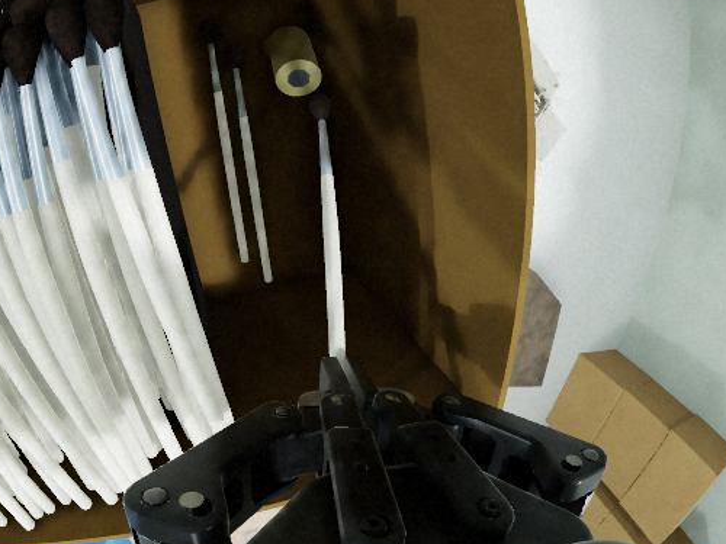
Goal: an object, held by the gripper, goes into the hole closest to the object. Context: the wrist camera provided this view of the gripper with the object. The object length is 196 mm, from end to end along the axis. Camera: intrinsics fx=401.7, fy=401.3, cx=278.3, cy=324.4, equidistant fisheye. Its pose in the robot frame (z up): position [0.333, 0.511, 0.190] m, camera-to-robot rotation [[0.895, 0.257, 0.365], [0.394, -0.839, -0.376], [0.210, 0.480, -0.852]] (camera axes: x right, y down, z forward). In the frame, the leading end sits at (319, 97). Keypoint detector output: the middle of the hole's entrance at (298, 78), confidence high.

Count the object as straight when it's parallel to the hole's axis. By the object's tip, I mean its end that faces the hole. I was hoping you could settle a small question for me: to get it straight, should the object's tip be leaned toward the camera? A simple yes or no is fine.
No
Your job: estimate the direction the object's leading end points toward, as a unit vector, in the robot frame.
[-0.18, 0.73, -0.66]
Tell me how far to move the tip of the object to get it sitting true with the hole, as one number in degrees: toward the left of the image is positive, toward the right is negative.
7°
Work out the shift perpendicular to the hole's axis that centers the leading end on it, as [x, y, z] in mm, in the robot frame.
[-7.0, -5.1, -2.2]
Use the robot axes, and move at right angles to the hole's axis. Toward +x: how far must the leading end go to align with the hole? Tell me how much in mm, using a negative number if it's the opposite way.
-7
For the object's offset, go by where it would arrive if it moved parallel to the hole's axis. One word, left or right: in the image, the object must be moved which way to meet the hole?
left
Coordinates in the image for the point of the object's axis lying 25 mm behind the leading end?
(322, 128)
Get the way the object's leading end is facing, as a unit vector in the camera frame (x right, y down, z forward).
[-0.01, -0.97, 0.22]
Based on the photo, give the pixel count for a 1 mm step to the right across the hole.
1.6
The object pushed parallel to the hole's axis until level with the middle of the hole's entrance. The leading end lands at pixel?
(313, 75)
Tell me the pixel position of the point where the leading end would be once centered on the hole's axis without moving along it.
(304, 99)
